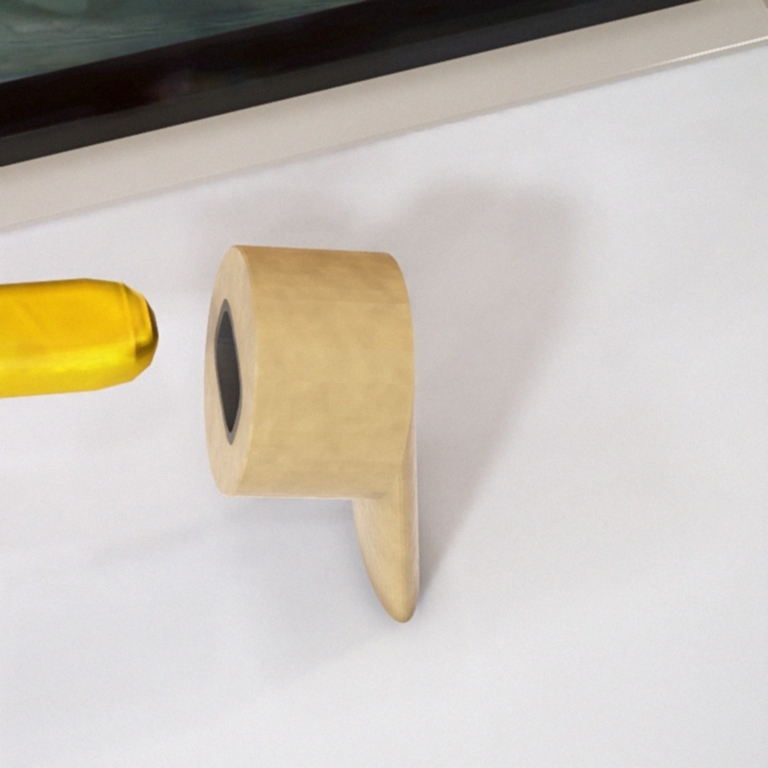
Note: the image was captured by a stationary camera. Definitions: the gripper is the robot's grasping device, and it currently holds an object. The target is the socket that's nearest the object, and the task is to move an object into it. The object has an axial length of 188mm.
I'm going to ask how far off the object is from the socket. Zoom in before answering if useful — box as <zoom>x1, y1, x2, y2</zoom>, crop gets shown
<zoom>0, 120, 310, 430</zoom>
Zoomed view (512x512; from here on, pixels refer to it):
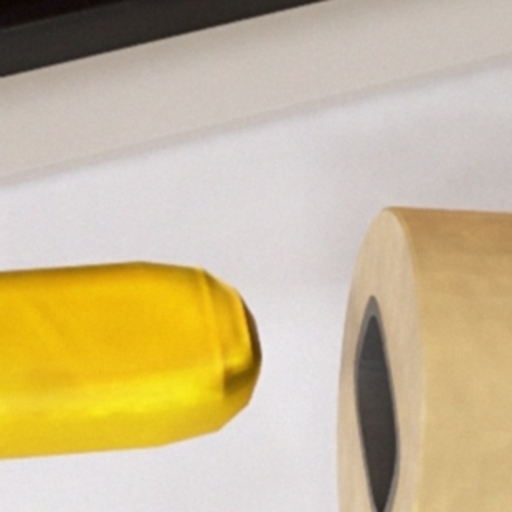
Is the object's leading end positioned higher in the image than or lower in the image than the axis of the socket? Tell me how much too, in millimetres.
9.2 mm higher
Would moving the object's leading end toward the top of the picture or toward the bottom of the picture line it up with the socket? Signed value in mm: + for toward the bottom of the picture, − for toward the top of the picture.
9.2
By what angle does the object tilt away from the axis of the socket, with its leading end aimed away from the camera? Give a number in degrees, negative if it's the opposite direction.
-3
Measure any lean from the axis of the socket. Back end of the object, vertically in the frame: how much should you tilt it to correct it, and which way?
7°, up
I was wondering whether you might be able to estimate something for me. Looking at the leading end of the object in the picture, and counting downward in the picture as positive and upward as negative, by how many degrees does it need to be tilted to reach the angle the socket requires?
+7°
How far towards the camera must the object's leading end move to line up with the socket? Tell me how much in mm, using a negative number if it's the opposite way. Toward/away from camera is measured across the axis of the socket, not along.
-4.8
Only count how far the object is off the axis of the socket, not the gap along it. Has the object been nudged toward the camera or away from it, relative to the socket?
Toward it
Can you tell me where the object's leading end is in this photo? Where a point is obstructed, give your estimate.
[258, 344]
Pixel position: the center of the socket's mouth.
[376, 414]
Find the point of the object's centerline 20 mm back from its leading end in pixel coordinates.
[114, 356]
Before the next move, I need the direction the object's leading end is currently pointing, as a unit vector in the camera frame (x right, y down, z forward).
[0.97, -0.09, 0.22]
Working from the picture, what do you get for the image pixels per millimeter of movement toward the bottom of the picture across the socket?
7.1
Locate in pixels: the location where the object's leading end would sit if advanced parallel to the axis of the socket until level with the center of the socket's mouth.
[385, 349]
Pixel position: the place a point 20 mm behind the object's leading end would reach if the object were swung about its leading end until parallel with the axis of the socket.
[114, 338]
